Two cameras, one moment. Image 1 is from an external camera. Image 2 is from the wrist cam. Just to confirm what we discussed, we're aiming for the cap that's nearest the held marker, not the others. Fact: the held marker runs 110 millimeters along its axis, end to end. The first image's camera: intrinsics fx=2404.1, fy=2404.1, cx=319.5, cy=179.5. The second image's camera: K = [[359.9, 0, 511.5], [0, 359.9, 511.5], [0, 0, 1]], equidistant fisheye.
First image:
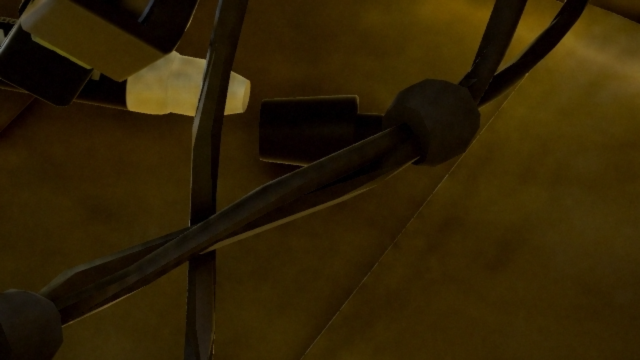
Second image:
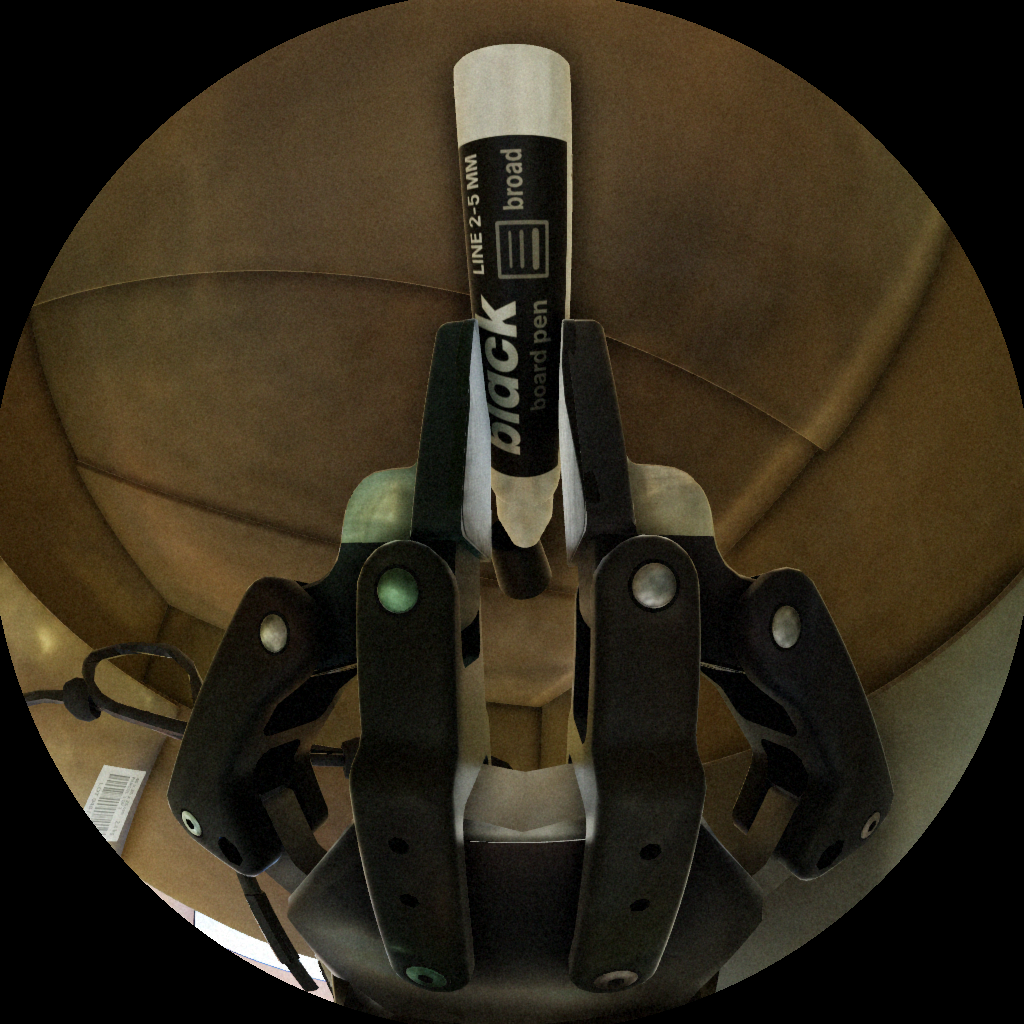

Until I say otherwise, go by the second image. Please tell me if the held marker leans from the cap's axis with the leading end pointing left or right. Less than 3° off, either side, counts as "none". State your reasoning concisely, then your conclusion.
Leading end at [525, 536]
50 mm back along its center line: [522, 365]
If it were straight, that would be at [478, 368]
The difference has a component of 41.7 px right
At about 5.05 px/mm, that's 41.7 / 5.05 = 8.3 mm
Its tail end leans asin(8.3 / 50) = 10° that way, so its leading end points left
Final answer: left

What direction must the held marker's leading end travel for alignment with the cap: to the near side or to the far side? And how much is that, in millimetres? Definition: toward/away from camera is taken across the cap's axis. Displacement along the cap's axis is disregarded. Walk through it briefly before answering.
The second image: leading end at [525, 536], cap at [510, 532]
The first image: leading end at [246, 96], cap at [262, 129]
Let g be the gap along the axis, d the offset away from the second image's camera, and s the offset to the right in the second image
s ≈ 3.7 mm
In the second image it looks -2.2 mm out along the axis: 0.71 g + 0.71 d - 0.02 s = -2.2
In the first image it looks 4.3 mm out along the axis: 1.0 g - 0.04 d - 0.06 s = 4.3
Solving: g = 4.2 mm, d = -7.2 mm
Final answer: far side, 7.2 mm

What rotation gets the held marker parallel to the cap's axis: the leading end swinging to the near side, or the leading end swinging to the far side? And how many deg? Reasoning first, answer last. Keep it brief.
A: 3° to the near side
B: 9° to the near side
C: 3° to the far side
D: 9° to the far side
If it were straight, the held marker would be seen about 44° from end-on
It's seen about 41° from end-on
Its tail end leans 44 - 41 = 3° to the near side, so its leading end points to the far side
Final answer: A

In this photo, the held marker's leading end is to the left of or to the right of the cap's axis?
right
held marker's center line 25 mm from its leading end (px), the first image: [149, 79]
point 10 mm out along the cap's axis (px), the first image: [222, 128]
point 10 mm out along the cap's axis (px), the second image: [503, 509]
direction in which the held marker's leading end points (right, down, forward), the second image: [0.03, 0.71, 0.70]
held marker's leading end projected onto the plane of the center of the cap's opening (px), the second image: [527, 546]
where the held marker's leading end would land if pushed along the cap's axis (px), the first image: [263, 96]

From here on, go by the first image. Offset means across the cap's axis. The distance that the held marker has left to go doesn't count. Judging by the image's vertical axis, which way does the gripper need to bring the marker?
Down

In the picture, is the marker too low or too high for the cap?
It's too high in the picture.
